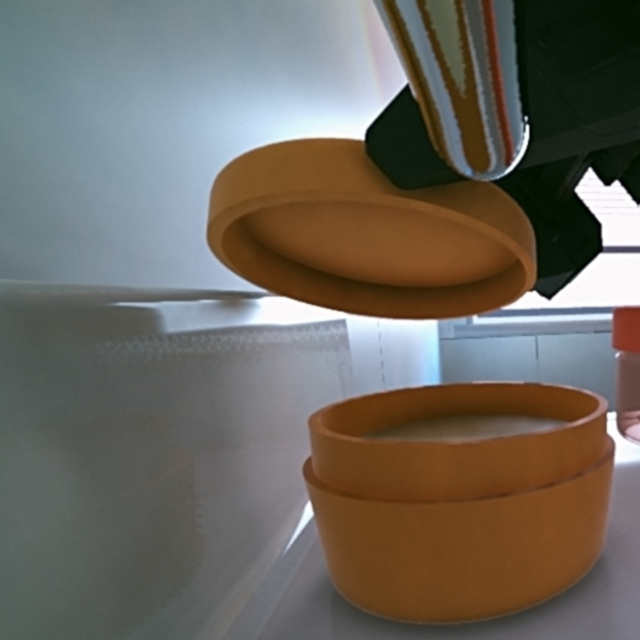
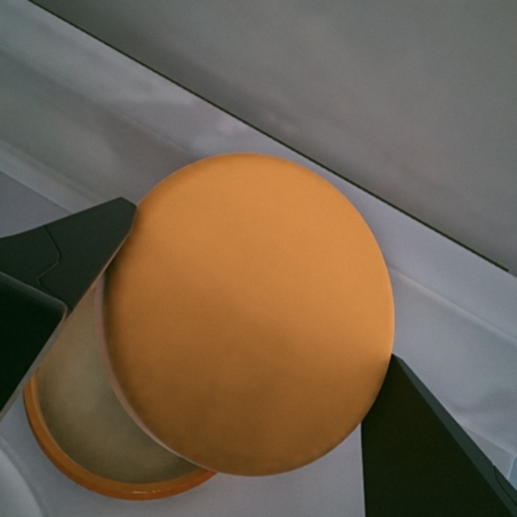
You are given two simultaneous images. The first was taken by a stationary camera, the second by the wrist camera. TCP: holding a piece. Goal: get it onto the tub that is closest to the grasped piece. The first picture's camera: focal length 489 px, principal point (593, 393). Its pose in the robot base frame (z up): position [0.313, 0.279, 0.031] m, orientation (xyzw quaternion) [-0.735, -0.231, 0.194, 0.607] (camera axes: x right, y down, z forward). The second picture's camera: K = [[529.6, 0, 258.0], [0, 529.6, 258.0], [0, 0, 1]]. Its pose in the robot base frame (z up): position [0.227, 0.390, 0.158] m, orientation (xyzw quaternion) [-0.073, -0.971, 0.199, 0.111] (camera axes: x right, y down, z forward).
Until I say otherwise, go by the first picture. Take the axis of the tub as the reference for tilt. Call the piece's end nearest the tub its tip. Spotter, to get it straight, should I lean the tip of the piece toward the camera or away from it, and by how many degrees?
Away from the camera, 20°

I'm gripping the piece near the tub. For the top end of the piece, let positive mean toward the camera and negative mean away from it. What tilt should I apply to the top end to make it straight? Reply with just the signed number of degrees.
20

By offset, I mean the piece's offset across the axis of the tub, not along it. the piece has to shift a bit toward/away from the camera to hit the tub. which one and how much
toward, 17.7 mm

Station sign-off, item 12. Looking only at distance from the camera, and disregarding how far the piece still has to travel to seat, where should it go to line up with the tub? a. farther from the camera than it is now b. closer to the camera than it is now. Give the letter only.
b

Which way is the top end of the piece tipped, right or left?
It's tipped right.

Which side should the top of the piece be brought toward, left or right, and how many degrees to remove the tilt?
Left, 4°

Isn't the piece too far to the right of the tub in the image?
No
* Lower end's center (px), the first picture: (390, 275)
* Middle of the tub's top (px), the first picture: (468, 404)
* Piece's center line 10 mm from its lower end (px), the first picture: (391, 238)
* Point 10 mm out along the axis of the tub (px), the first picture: (466, 363)
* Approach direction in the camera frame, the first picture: [0.00, 0.98, 0.19]
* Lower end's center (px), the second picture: (248, 310)
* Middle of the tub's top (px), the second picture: (149, 362)
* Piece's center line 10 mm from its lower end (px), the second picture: (267, 306)
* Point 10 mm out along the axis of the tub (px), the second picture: (149, 354)
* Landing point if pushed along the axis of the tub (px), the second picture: (230, 342)
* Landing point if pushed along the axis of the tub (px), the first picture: (400, 395)

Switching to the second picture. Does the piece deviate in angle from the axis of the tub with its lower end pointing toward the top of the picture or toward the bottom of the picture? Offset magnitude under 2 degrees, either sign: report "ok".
Up

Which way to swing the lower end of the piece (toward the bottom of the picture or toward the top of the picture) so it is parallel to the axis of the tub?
Down

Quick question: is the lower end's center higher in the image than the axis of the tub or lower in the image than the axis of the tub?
Higher

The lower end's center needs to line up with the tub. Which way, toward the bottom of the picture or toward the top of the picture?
Down
